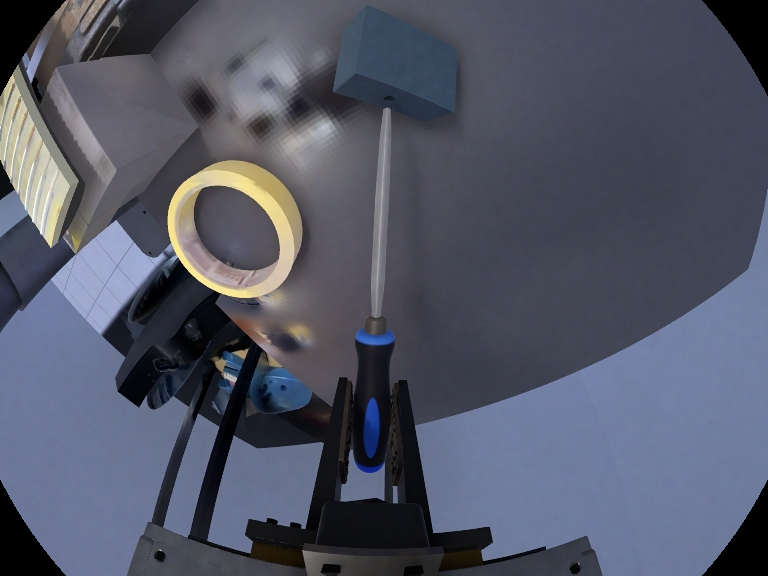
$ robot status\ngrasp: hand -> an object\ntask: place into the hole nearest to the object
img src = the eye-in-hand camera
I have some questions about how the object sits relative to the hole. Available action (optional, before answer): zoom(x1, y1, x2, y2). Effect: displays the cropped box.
zoom(310, 70, 420, 180)
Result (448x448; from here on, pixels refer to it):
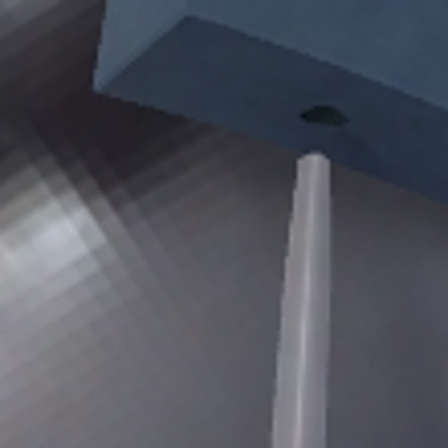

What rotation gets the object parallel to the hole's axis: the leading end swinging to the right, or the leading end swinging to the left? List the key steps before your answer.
Leading end at x=313, y=159
30 mm back along its center line: x=298, y=417
If it were straight, that would be at x=287, y=415
The difference has a component of 11.6 px to the right
At about 9.58 px/mm, that's 11.6 / 9.58 = 1.2 mm
Its tail end leans asin(1.2 / 30) = 2° that way, so its leading end points to the left
Answer: right

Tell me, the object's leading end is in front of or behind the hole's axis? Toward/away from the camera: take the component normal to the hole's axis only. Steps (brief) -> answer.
Leading end at x=313, y=159, hole at x=326, y=117
Gap along the axis ≈ 6.6 mm
Pushed straight in, it lands at x=318, y=108
Its miss has a component of 8.1 px toward the viewer
Scale that way ≈ 3.77 px/mm
Offset = 8.1 / 3.77 = 2.1 mm
Answer: in front
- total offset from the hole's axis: 2.4 mm
